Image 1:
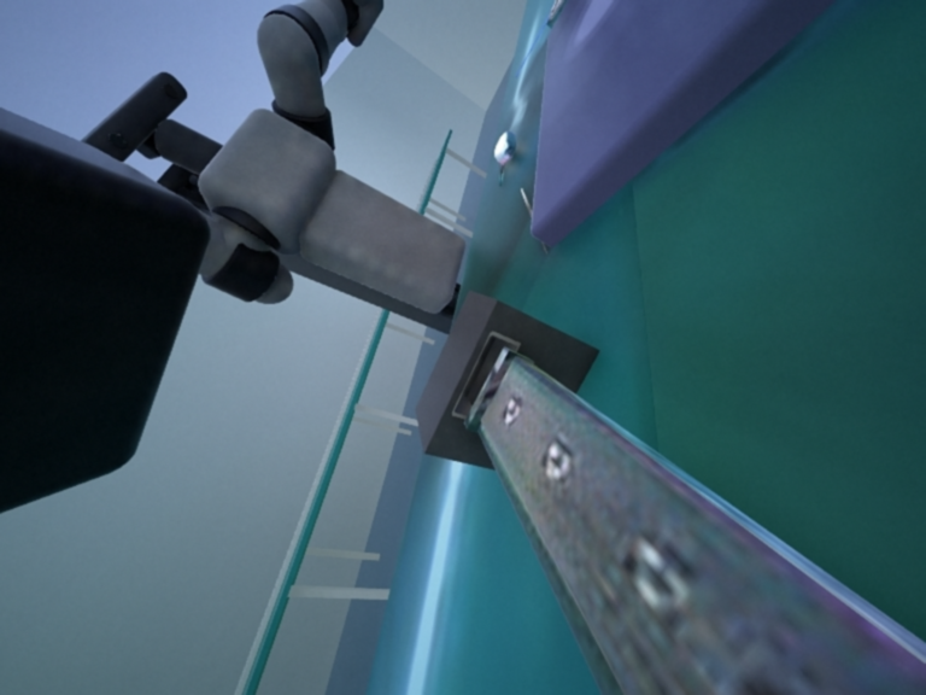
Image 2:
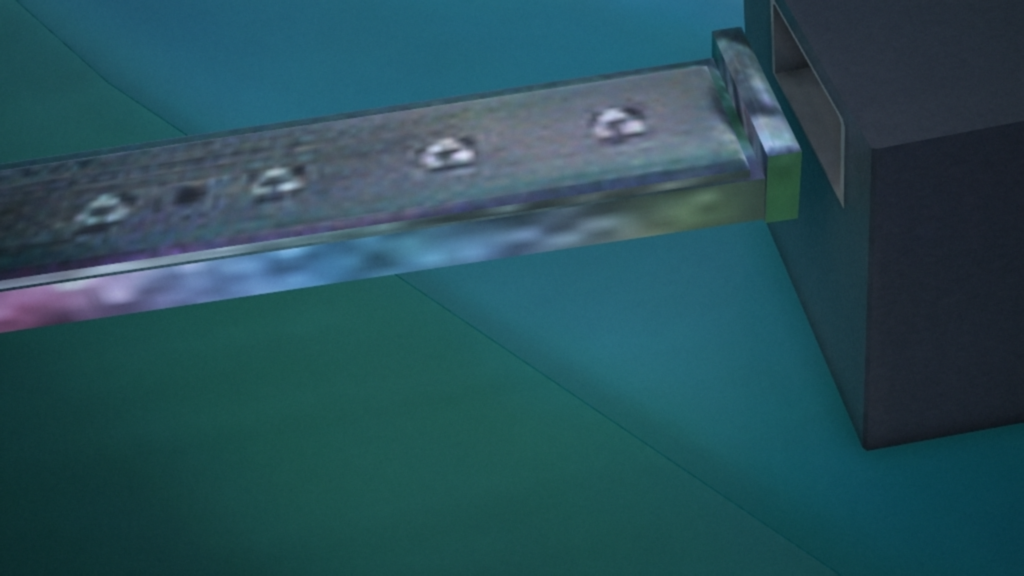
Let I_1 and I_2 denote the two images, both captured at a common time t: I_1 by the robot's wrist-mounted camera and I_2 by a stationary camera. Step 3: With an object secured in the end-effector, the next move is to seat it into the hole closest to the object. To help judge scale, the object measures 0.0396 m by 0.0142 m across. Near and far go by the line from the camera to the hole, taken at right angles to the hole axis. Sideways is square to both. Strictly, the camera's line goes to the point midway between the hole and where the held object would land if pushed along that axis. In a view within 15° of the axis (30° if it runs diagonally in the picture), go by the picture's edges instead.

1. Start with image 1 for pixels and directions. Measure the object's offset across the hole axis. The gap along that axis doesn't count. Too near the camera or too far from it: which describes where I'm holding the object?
Too far from it.
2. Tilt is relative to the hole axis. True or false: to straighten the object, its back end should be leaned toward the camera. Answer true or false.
false
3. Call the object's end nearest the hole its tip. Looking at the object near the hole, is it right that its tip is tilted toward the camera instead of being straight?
No
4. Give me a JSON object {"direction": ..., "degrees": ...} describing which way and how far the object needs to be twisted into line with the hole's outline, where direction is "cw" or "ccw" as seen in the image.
{"direction": "ccw", "degrees": 2}
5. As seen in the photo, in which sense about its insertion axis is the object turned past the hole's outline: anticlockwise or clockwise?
clockwise
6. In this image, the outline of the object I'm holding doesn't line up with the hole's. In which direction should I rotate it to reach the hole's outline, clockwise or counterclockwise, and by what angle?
Counterclockwise, 2°.
